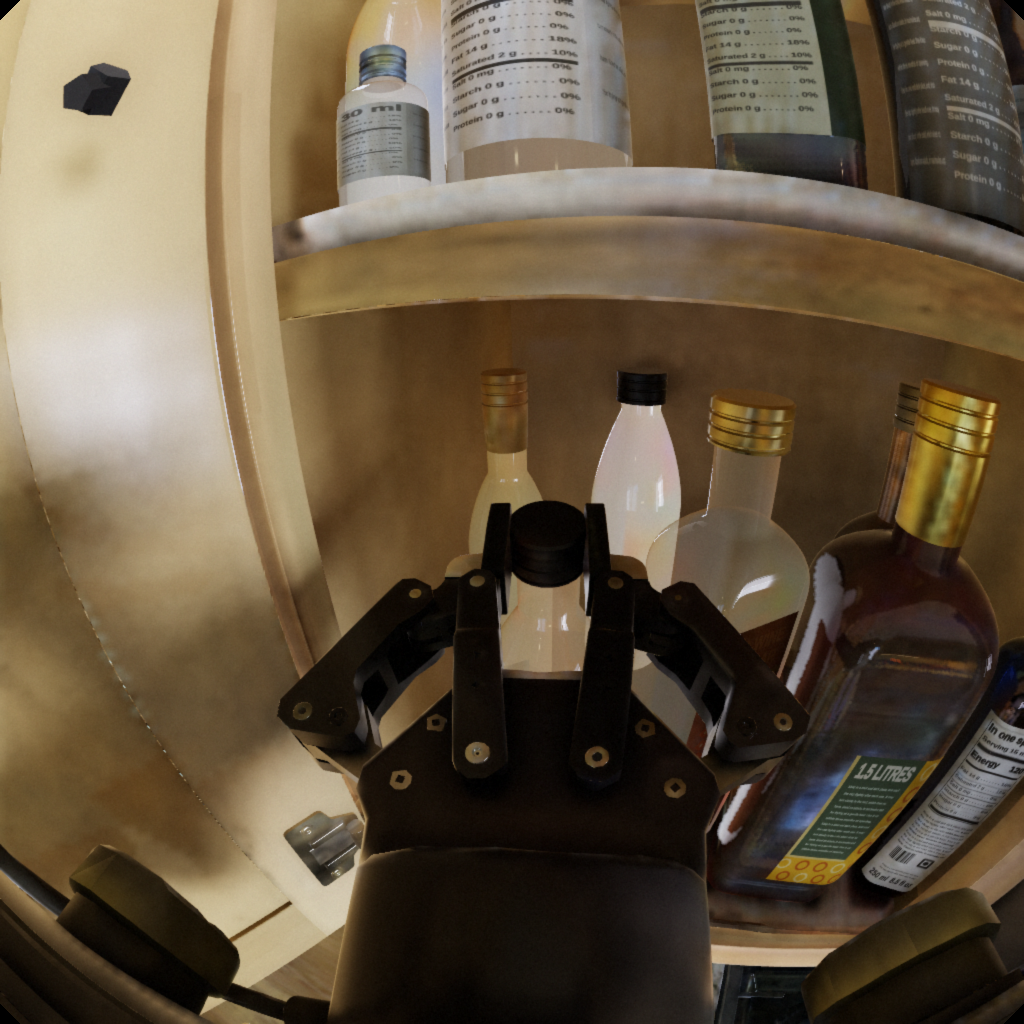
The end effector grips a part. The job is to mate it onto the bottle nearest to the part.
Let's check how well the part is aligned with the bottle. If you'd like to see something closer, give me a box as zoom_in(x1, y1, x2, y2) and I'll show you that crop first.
zoom_in(500, 490, 620, 610)
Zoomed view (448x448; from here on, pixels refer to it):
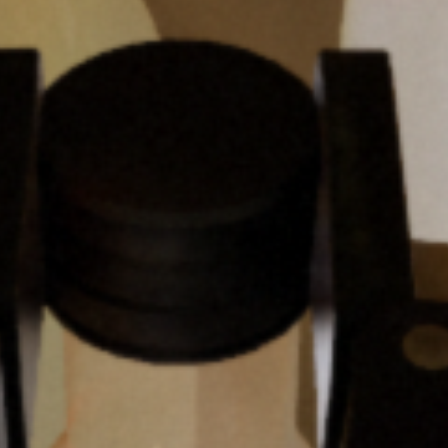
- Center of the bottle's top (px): (181, 304)
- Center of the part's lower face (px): (178, 265)
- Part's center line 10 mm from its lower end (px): (178, 191)
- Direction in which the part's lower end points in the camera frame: [0.05, 0.81, 0.59]
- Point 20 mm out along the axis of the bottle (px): (180, 133)
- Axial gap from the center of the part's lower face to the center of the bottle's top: 5 mm
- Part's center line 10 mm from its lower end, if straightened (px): (178, 180)
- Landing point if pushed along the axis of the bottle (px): (178, 306)
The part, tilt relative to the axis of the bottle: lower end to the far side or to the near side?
Far side
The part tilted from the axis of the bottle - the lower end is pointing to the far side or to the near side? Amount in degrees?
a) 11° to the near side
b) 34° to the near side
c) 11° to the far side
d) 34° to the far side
c
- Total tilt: 11°
